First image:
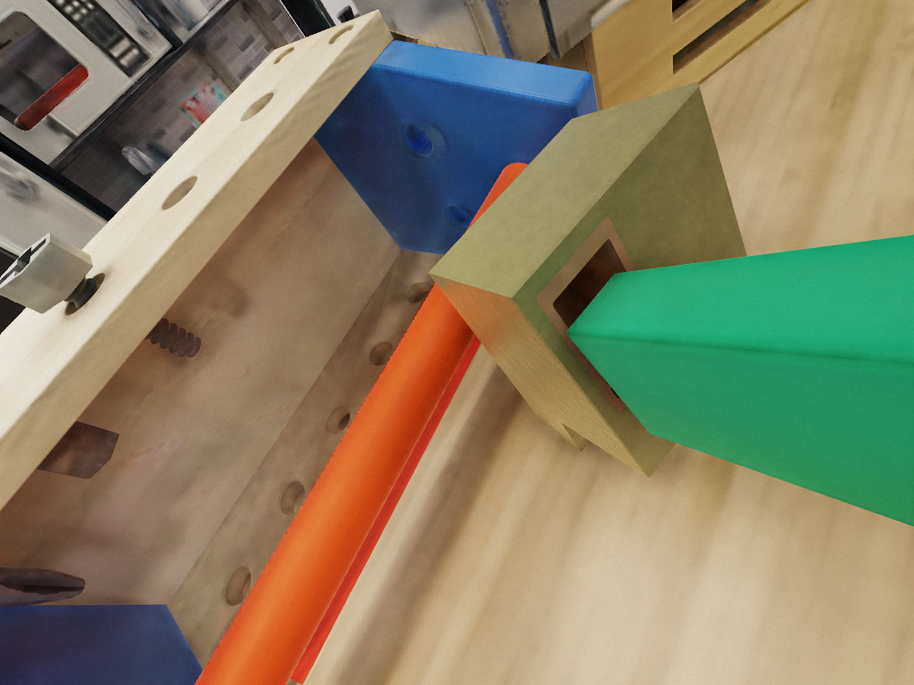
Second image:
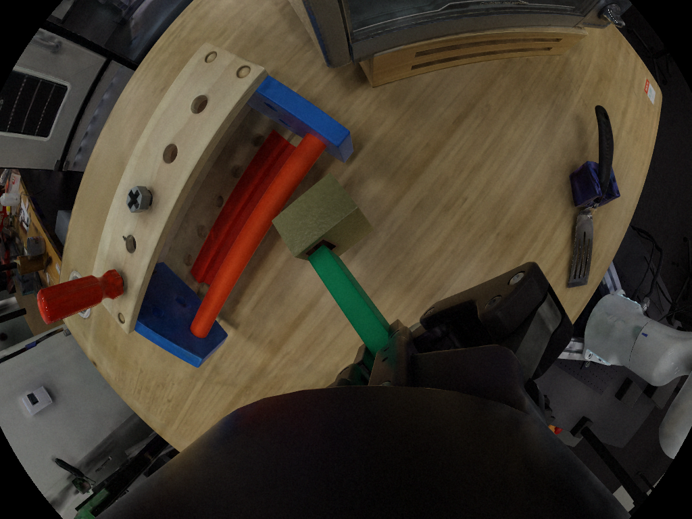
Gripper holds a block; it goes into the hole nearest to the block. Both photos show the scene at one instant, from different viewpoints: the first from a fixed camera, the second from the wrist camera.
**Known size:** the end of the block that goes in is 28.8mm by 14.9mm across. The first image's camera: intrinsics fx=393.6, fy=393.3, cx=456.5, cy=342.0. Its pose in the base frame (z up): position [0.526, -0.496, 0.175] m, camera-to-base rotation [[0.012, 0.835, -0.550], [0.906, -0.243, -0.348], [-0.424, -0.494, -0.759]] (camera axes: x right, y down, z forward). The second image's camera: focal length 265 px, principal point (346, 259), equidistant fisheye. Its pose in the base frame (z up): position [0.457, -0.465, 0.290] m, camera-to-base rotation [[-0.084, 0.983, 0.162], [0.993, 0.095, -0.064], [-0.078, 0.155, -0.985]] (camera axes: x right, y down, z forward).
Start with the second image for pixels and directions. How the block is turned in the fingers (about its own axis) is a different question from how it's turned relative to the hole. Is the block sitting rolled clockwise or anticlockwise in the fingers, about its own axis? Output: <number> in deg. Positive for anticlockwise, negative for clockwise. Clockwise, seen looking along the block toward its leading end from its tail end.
-1
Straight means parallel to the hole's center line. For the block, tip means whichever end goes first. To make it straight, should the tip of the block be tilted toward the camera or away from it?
The tip should be tilted 14° toward the camera.
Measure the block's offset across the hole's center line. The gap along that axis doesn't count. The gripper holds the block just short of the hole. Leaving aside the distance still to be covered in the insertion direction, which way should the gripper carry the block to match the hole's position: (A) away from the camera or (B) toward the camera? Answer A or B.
B
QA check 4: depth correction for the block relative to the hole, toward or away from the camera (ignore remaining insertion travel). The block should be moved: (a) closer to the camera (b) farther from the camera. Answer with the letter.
a
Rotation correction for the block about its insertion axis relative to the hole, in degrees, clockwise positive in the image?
-2
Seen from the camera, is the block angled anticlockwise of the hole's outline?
No
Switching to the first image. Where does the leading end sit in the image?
(632, 356)
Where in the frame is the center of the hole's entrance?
(613, 325)
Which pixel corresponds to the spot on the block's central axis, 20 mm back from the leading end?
(743, 372)
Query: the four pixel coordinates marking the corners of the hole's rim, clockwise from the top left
(608, 237), (663, 342), (618, 399), (551, 304)
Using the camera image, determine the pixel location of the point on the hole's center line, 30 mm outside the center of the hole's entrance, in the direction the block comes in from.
(804, 381)
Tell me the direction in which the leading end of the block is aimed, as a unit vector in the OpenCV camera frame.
[-0.35, -0.07, 0.93]
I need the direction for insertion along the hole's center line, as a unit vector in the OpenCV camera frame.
[-0.46, -0.27, 0.84]
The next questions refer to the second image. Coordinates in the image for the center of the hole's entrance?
(321, 249)
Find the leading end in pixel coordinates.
(324, 257)
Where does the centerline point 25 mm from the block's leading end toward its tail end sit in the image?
(342, 283)
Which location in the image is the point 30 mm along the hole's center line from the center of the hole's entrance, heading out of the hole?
(345, 284)
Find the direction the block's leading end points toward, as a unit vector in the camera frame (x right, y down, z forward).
[-0.53, -0.71, 0.46]
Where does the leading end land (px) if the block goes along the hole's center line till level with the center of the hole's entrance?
(320, 252)
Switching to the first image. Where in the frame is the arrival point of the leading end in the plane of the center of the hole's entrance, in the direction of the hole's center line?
(614, 350)
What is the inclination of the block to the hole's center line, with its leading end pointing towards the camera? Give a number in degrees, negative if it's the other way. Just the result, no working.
-10
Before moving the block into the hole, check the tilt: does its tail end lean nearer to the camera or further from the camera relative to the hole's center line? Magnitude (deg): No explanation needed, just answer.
10° nearer
